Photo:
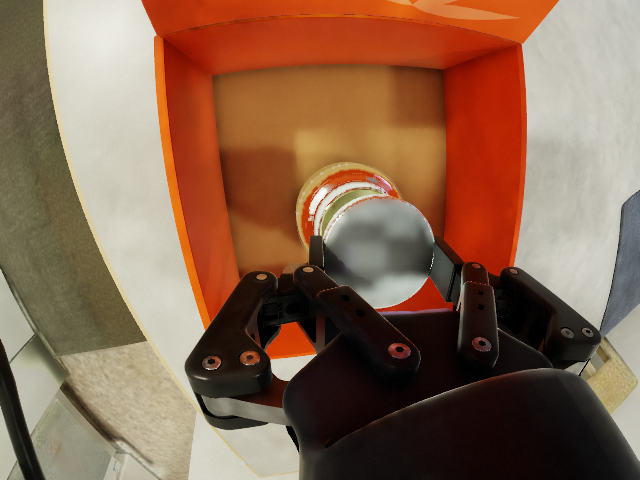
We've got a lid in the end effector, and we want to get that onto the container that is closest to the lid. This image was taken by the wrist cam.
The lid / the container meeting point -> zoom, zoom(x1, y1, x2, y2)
zoom(250, 110, 470, 330)
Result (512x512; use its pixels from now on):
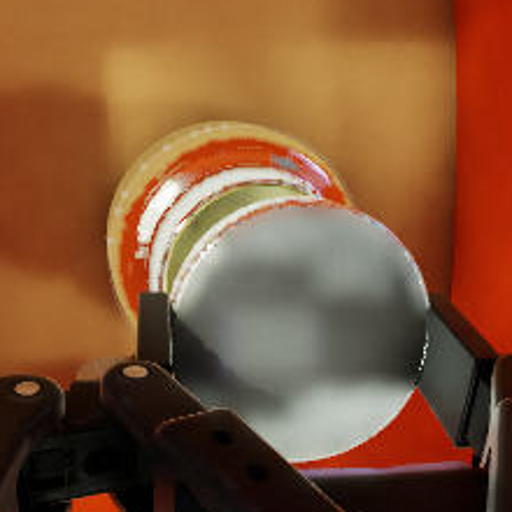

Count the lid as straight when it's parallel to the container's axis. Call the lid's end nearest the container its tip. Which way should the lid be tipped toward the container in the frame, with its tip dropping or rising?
rising

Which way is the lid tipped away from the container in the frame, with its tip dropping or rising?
dropping

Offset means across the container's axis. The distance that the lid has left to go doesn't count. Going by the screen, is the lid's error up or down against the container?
The error is down on the screen.

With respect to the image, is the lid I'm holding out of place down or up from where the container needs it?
down

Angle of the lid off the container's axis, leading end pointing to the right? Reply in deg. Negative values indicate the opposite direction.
8

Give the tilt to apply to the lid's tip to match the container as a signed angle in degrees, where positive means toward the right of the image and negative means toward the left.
-8°

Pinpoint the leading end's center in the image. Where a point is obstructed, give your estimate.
[294, 324]

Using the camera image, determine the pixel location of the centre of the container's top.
[261, 281]

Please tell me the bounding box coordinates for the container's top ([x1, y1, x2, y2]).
[160, 179, 357, 374]

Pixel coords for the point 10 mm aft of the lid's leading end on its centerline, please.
[302, 334]

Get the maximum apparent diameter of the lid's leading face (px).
253

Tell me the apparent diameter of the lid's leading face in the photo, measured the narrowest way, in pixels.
241

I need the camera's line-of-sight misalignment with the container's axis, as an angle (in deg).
23

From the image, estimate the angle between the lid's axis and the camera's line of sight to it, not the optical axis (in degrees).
17

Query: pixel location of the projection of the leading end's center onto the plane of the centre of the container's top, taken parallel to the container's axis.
[265, 289]

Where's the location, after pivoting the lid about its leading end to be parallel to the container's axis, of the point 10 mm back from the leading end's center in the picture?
[307, 339]

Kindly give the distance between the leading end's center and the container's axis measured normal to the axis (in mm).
2.8
